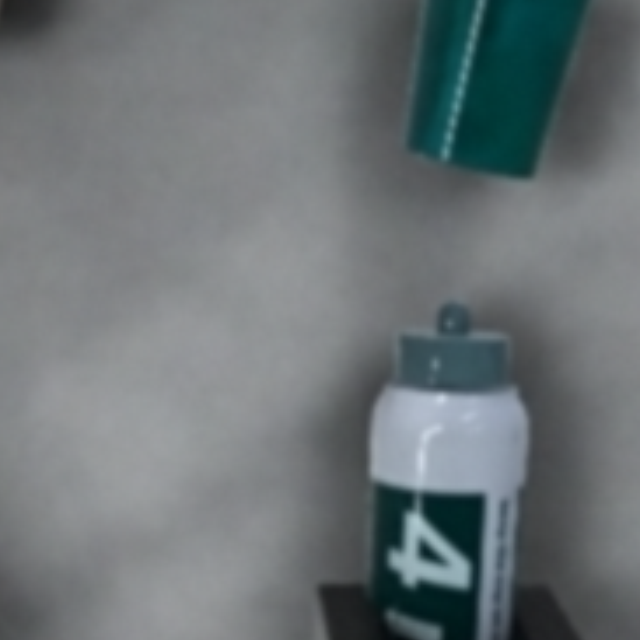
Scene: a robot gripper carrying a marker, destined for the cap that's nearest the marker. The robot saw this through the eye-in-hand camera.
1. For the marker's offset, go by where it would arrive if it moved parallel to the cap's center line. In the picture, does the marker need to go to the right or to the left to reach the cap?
It needs to go to the left.

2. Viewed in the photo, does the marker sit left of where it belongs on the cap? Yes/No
No

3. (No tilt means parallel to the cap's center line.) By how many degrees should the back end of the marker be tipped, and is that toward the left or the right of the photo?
12°, toward the left.

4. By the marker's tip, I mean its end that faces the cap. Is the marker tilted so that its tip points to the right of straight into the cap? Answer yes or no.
no

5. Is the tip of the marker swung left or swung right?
It's swung left.

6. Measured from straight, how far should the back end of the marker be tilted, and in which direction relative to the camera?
7°, away from the camera

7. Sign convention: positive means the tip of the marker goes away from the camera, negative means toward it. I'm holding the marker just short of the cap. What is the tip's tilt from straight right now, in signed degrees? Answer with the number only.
7

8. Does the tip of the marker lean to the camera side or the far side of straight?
It leans to the far side, by 7°.
